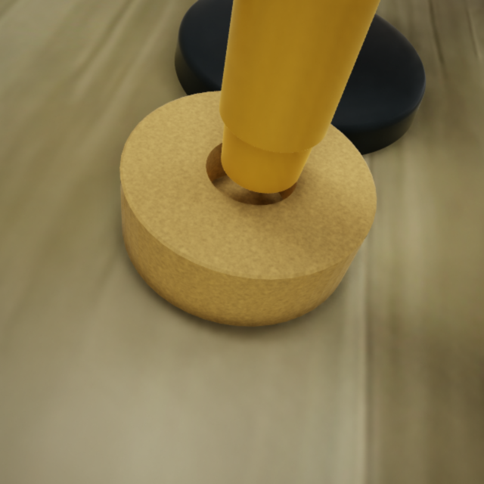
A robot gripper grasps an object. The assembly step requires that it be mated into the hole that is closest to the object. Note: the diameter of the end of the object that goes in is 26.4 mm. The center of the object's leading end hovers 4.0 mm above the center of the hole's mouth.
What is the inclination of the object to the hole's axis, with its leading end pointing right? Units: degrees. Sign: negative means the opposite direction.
0

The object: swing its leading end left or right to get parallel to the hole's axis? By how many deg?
0 degrees

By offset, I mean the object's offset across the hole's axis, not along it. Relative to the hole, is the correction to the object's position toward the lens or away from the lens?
Away from the lens

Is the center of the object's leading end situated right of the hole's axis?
Yes

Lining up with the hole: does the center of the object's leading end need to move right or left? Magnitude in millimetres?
Left, 2.0 mm
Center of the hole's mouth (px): [252, 169]
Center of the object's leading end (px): [260, 164]
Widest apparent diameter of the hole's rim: 93 px
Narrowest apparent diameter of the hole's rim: 65 px
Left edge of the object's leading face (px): [221, 154]
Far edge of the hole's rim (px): [260, 140]
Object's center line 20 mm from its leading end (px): [274, 111]
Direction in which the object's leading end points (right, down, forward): [-0.16, 0.61, 0.78]
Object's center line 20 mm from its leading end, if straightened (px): [274, 111]
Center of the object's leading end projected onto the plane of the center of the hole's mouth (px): [258, 174]
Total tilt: 0 degrees
